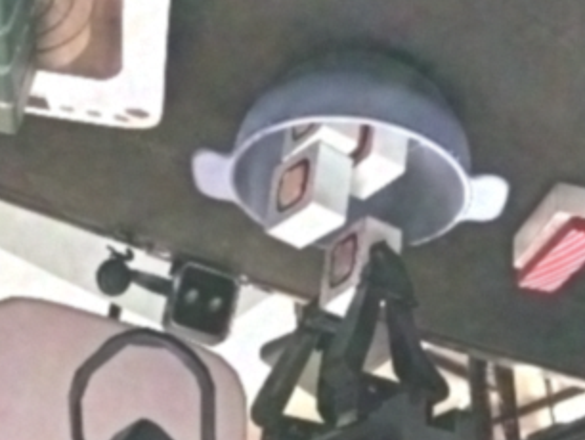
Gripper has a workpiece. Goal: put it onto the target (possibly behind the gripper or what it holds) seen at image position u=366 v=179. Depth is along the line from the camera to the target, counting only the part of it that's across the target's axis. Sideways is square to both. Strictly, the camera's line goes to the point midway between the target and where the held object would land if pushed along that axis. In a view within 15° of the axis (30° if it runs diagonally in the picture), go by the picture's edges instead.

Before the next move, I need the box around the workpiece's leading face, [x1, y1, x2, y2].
[327, 211, 402, 255]

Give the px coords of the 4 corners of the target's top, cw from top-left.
(328, 186), (369, 155), (404, 172), (362, 201)

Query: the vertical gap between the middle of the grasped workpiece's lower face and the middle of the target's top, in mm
25.4 mm

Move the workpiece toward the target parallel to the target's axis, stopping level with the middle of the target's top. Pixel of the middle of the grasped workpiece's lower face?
(368, 190)

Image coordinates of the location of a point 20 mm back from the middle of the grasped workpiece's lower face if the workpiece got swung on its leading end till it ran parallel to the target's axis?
(360, 270)

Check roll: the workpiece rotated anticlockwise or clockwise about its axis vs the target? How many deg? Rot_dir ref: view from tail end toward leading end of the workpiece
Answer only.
anticlockwise, 1°

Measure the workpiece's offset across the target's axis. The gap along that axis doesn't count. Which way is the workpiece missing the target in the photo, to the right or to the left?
It's missing it to the right.

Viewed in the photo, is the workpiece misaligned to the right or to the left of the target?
Right

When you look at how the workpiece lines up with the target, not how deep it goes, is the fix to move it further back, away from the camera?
No

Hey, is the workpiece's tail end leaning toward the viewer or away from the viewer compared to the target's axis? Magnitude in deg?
0°

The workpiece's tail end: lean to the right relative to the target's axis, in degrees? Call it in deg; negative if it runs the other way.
0

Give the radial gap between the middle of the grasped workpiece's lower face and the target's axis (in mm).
10.0 mm
